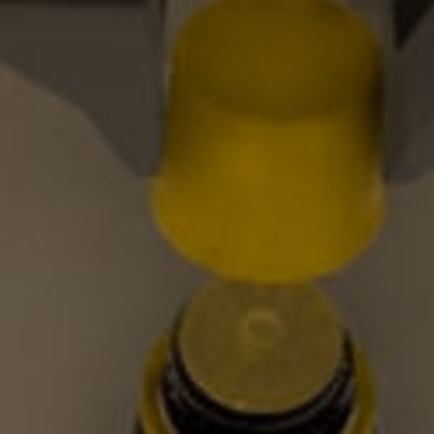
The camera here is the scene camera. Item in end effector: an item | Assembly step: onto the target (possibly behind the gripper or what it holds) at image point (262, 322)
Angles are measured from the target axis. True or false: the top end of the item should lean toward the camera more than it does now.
True

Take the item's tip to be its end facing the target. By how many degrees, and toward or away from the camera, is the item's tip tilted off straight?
14.4 degrees, toward the camera.

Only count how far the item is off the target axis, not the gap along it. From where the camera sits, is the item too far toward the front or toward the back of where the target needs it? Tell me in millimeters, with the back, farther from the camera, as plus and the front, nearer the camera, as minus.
+7 mm

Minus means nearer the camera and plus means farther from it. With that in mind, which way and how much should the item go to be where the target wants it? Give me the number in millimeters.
-7 mm

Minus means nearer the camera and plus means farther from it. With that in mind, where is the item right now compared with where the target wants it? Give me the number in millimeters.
+7 mm
